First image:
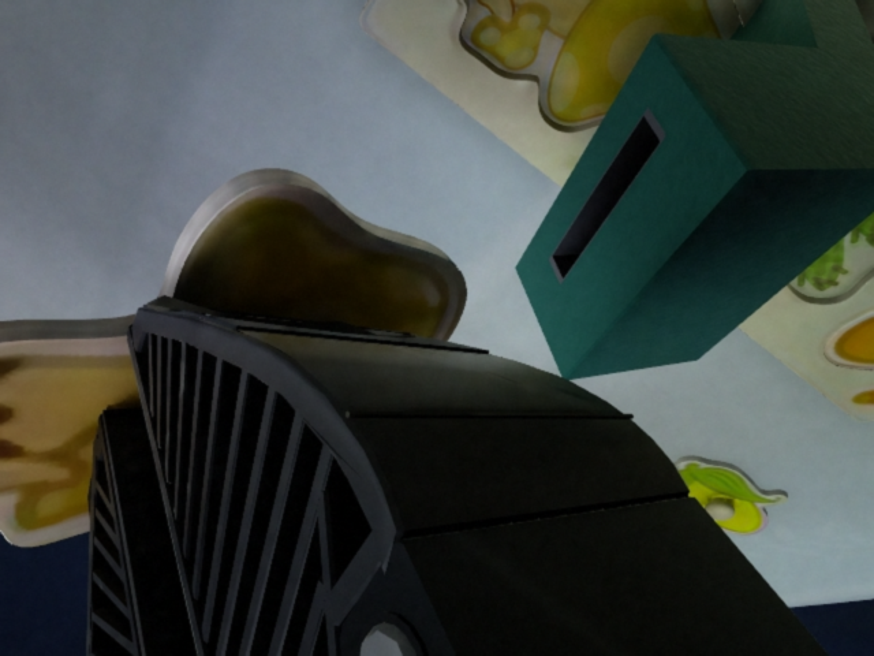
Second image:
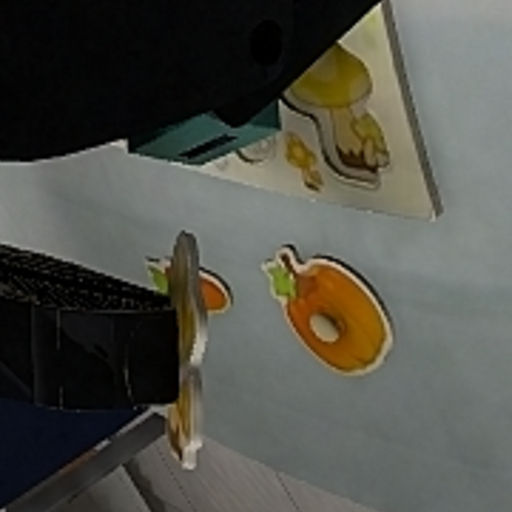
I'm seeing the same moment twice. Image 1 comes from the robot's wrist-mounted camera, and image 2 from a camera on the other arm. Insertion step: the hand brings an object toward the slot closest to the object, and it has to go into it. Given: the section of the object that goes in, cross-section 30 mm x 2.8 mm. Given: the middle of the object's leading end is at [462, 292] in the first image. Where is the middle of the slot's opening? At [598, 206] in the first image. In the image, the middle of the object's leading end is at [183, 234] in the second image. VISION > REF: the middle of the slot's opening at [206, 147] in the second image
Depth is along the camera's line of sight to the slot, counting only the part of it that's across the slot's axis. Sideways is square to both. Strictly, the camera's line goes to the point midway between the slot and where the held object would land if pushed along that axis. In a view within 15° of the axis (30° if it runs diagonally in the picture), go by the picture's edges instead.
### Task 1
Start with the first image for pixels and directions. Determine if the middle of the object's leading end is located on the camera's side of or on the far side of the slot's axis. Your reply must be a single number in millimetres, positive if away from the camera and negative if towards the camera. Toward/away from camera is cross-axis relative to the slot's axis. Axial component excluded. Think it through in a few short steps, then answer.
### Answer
The first image: leading end at [462, 292], slot at [598, 206]
The second image: leading end at [183, 234], slot at [206, 147]
Let g be the gap along the axis, d the offset away from the first image's camera, and s the offset downward in the first image
s ≈ 12.0 mm
In the first image it looks 18.8 mm out along the axis: 0.8 g + 0.6 d - 0.04 s = 18.8
In the second image it looks -10.0 mm across the axis (right is positive): 0.92 d - 0.39 s = -10.0
Solving: g = 28.4 mm, d = -5.8 mm
Answer: -5.8
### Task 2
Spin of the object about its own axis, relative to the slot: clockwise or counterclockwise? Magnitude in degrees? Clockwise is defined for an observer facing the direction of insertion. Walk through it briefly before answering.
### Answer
Across its leading end, its midline runs from [457, 286] to [467, 298]
Matched to the slot, that would run from [457, 285] to [467, 300]
So it's rolled about 12° counterclockwise
Answer: 12° counterclockwise
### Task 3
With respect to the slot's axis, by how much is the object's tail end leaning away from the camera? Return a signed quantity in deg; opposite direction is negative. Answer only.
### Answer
-3
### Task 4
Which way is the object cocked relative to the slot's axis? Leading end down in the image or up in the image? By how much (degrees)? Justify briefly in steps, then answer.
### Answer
Leading end at [462, 292]
50 mm back along its center line: [92, 436]
If it were straight, that would be at [64, 327]
The difference has a component of 109.2 px down in the image
At about 8.68 px/mm, that's 109.2 / 8.68 = 12.6 mm
Its tail end leans asin(12.6 / 50) = 15° that way, so its leading end points up in the image
Answer: 15° up
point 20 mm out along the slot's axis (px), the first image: [491, 209]
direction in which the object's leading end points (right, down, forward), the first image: [0.86, -0.35, 0.37]
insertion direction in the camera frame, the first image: [0.92, -0.10, 0.37]
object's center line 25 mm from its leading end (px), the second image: [182, 316]
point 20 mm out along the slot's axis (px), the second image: [213, 212]
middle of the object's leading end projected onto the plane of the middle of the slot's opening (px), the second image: [174, 138]
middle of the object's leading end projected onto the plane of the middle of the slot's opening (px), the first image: [622, 278]
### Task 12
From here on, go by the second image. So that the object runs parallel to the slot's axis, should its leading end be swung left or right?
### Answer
left
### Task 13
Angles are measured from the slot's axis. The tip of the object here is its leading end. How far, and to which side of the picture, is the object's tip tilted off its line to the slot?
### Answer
8° to the right
